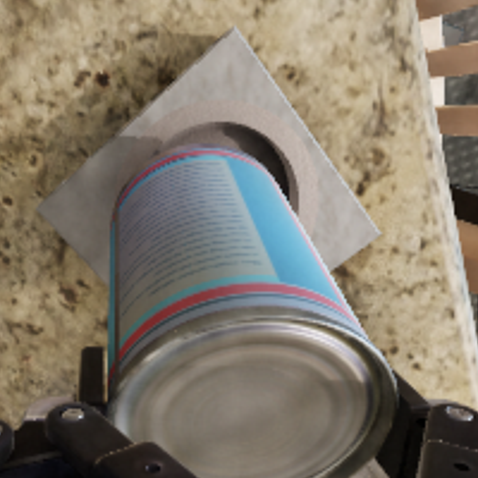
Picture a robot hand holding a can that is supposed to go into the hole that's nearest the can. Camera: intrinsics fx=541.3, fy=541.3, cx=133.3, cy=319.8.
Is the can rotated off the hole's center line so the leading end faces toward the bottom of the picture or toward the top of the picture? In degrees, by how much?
15° up

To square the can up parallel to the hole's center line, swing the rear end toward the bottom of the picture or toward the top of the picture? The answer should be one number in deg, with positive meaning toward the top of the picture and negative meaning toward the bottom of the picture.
15

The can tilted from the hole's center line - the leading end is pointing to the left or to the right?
Left

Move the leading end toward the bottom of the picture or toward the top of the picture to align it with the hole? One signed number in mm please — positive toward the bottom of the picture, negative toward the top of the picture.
-3.9

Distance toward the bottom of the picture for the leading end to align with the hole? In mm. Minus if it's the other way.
-3.9
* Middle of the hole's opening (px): (215, 209)
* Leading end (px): (196, 226)
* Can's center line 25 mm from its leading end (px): (204, 256)
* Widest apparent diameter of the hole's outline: 171 px
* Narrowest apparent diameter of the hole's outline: 161 px
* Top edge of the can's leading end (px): (203, 141)
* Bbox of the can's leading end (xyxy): [111, 141, 281, 296]
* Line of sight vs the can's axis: 28°
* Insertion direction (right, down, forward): [0.02, -0.38, 0.92]
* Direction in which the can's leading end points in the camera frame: [-0.03, -0.60, 0.80]

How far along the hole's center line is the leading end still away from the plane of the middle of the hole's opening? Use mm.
Can't tell exactly from nearly end-on: probably 12 to 38 mm. A look from the side would help.
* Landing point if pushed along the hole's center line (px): (192, 218)
